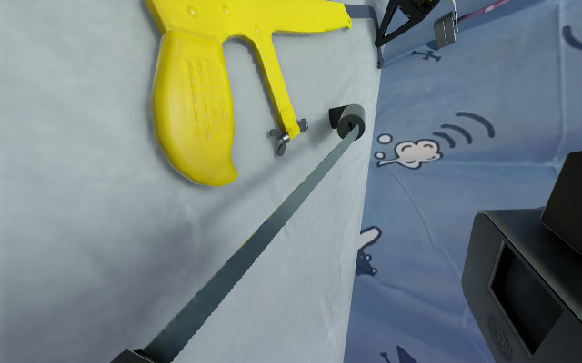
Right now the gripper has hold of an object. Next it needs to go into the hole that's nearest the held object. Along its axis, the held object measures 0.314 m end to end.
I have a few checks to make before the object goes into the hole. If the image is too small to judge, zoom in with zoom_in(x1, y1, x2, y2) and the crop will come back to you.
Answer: zoom_in(300, 80, 400, 180)
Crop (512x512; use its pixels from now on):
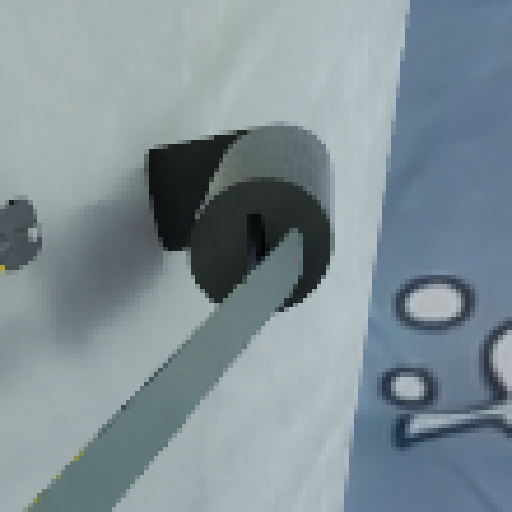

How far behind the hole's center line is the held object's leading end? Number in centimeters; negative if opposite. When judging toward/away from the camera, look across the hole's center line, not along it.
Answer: -0.19

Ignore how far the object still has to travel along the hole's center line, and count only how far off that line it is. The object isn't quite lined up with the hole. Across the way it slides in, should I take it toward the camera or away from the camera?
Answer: away

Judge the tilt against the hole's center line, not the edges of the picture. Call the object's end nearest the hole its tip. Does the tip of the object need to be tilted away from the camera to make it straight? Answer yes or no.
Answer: yes

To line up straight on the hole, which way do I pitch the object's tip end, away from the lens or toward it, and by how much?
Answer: Away from the lens, 4°

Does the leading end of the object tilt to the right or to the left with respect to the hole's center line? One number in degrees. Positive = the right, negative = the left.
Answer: 14

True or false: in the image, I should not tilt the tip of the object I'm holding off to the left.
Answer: False

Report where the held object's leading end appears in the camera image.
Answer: (300, 251)

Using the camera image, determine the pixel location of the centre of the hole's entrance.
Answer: (259, 250)

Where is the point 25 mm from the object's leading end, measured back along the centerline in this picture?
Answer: (259, 298)

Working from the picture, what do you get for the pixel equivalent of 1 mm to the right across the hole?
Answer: 5.2

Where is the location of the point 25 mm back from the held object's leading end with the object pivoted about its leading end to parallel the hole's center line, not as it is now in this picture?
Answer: (297, 293)

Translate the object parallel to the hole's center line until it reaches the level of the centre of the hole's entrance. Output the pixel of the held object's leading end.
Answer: (301, 243)

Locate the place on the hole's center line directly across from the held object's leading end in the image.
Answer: (257, 258)
